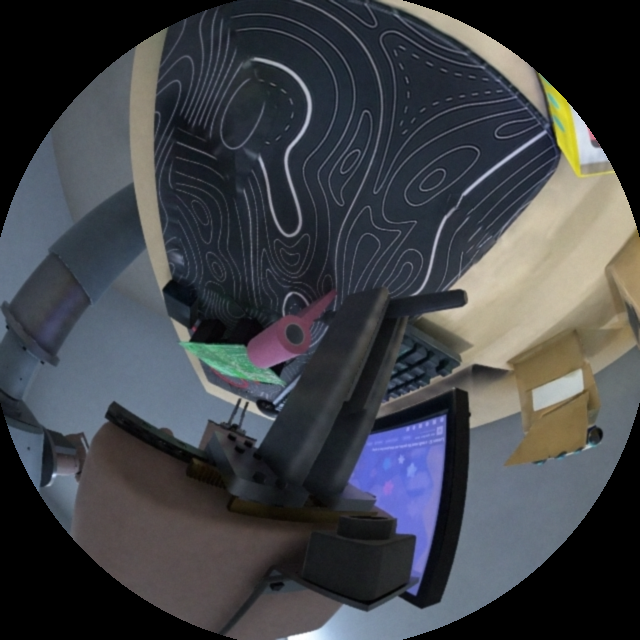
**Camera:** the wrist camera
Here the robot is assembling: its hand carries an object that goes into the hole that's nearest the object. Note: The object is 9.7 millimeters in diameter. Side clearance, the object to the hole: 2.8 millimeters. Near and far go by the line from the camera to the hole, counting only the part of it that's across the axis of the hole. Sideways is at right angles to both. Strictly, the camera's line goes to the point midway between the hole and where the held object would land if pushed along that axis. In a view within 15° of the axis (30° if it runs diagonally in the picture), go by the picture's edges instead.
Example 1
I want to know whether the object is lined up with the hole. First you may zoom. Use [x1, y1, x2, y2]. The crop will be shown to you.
[260, 290, 360, 390]
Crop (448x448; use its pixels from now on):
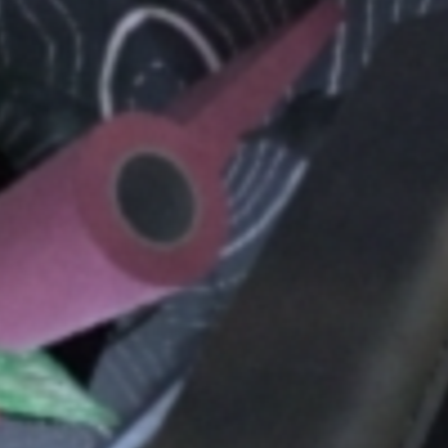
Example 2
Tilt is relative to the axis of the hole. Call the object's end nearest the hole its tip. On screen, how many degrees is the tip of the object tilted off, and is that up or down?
12°, up
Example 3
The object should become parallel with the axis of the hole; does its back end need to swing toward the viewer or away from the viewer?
away
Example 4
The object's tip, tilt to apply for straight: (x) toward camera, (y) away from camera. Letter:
x
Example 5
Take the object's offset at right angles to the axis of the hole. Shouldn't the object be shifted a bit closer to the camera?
Yes
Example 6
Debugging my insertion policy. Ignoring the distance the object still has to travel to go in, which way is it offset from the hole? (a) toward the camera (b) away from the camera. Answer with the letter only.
b
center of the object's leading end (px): (237, 138)
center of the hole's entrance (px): (156, 197)
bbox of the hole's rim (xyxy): [116, 153, 195, 243]
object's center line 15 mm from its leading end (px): (297, 129)
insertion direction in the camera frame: [-0.63, 0.35, 0.70]
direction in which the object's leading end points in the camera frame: [-0.58, 0.09, 0.81]
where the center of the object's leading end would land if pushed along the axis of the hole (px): (160, 181)
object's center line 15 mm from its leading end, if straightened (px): (302, 101)
